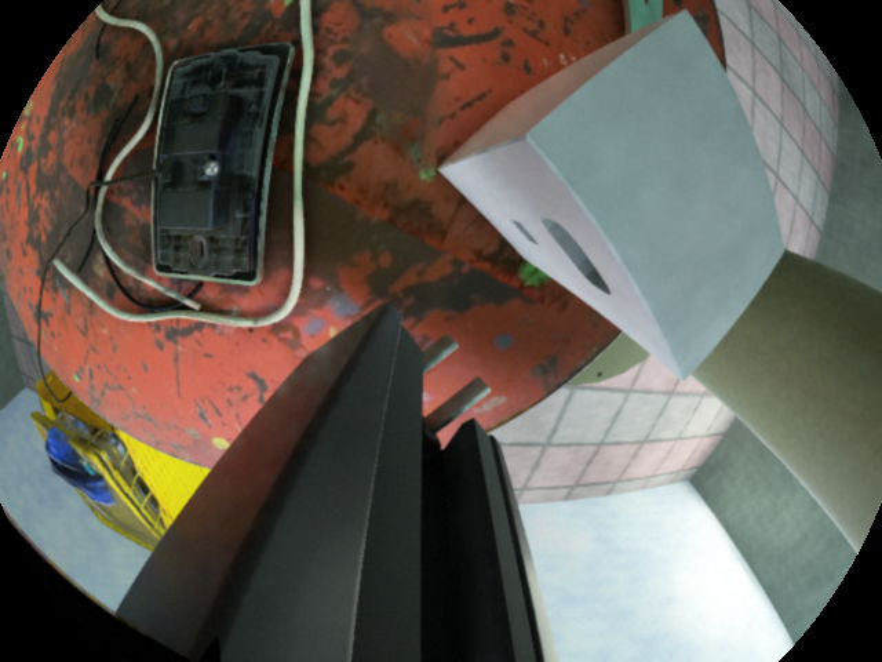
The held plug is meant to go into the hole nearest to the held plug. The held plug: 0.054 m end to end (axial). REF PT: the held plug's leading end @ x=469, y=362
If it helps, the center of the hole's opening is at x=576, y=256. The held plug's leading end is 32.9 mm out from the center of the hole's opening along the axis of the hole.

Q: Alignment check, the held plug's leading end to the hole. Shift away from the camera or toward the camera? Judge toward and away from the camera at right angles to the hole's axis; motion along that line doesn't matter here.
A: away

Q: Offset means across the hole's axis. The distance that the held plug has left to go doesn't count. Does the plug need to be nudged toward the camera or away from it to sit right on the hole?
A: Away from it

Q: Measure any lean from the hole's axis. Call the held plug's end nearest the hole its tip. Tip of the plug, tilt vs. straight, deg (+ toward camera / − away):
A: -18°

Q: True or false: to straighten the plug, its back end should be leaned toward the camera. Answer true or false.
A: false

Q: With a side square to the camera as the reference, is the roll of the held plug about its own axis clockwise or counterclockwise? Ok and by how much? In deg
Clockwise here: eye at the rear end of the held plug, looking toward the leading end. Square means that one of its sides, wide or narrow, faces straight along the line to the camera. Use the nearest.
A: 30 degrees clockwise
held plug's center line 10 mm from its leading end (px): x=432, y=391
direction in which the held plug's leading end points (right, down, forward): [0.79, -0.61, 0.06]
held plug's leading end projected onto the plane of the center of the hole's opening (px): x=582, y=253
